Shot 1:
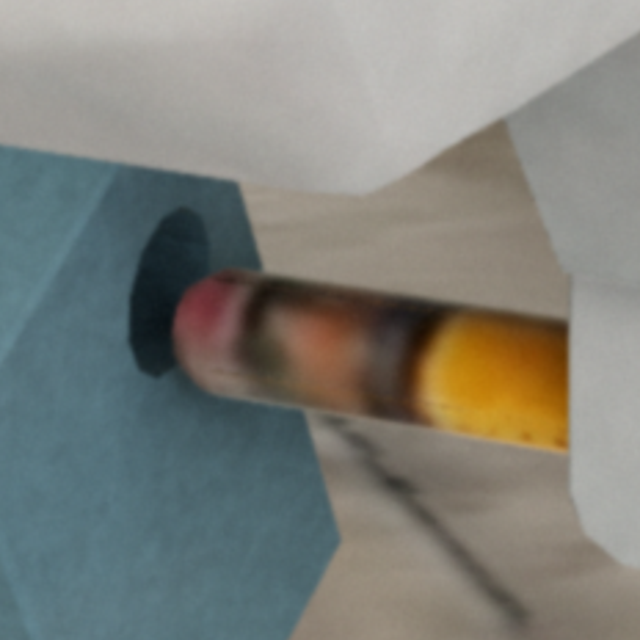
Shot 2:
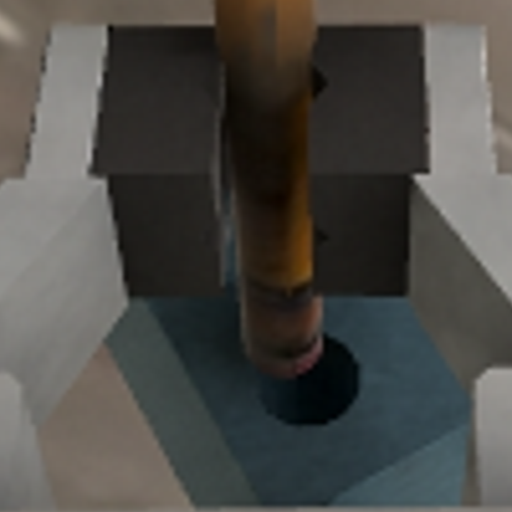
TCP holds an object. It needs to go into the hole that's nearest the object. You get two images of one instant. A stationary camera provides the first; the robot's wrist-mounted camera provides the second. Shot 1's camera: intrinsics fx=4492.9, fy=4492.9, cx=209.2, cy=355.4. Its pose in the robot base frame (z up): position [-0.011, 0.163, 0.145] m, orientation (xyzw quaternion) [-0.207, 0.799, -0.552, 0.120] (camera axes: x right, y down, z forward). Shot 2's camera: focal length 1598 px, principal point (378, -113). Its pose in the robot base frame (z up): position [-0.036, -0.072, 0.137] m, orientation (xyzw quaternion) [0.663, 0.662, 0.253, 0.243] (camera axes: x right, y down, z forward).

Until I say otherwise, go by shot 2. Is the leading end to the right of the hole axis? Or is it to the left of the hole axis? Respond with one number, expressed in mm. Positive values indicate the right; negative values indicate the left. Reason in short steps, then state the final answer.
Leading end at (284, 350), hole at (307, 378)
Gap along the axis ≈ 0.5 mm
Pushed straight in, it lands at (284, 353)
Its miss has a component of 22.1 px to the left
Scale that way ≈ 9.52 px/mm
Offset = 22.1 / 9.52 = 2.3 mm
Answer: -2.3

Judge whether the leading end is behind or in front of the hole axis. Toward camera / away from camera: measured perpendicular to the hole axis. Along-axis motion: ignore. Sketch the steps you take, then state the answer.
Shot 2: leading end at (284, 350), hole at (307, 378)
Shot 1: leading end at (194, 326), hole at (169, 292)
Let g be the gap along the axis, d the offset away from shot 2's camera, and s the offset to the right in shot 2
s ≈ -2.3 mm
In shot 2 it looks 3.0 mm out along the axis: 0.53 g + 0.85 d + 0.01 s = 3.0
In shot 1 it looks 2.0 mm out along the axis: 0.9 g + 0.19 d - 0.38 s = 2.0
Solving: g = 0.6 mm, d = 3.2 mm
Answer: behind

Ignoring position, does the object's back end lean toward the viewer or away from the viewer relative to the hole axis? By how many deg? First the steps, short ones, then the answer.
Leading end at (284, 350)
50 mm back along its center line: (267, 47)
If it were straight, that would be at (263, 20)
The difference has a component of 26.3 px toward the viewer
At about 8.56 px/mm, that's 26.3 / 8.56 = 3.1 mm
Its back end leans asin(3.1 / 50) = 4° that way, so its leading end points away from the viewer
Answer: toward, 4°

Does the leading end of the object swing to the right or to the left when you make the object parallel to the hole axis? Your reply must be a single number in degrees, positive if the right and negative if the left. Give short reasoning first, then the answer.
Leading end at (284, 350)
50 mm back along its center line: (267, 47)
If it were straight, that would be at (263, 20)
The difference has a component of 2.4 px to the right
At about 11.85 px/mm, that's 2.4 / 11.85 = 0.2 mm
Its back end leans asin(0.2 / 50) = 0° that way
Answer: 0

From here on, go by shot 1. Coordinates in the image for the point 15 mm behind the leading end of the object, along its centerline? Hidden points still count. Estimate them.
(402, 359)

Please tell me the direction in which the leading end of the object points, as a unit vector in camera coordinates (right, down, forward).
[-0.88, -0.14, 0.45]

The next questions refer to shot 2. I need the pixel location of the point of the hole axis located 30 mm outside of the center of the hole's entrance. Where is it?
(299, 199)

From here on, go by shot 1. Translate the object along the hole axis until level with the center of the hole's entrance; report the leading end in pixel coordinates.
(186, 325)
